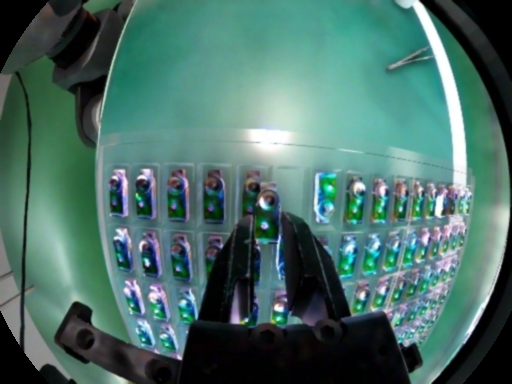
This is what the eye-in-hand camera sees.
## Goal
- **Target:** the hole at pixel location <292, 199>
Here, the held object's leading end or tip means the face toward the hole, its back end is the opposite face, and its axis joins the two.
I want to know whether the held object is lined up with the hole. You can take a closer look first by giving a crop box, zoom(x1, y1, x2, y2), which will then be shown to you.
zoom(190, 110, 340, 260)
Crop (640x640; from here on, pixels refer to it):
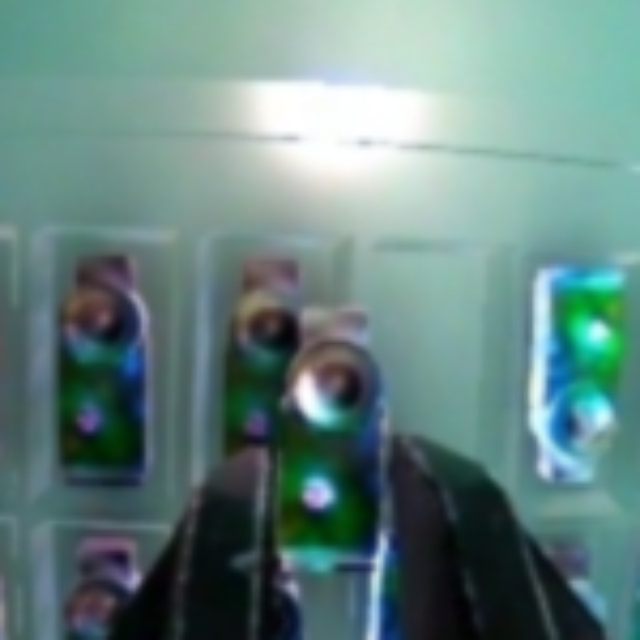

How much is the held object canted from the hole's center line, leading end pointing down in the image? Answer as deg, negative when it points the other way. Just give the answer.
4.4

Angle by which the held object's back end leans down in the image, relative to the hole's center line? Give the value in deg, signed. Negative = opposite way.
-4.4

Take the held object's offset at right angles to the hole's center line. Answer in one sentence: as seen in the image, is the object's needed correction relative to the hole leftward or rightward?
Its needed correction is rightward.

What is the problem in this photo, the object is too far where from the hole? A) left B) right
A

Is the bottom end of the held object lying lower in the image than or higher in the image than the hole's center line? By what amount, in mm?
5.7 mm lower

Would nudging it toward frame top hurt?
No
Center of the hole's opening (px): (437, 381)
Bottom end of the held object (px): (329, 434)
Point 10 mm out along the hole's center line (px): (455, 391)
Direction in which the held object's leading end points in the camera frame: [0.00, -0.01, 1.00]
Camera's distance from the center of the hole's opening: 12.0 cm
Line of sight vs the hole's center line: 16.1°
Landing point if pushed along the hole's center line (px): (322, 422)
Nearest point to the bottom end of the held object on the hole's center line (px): (453, 389)
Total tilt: 5.6°
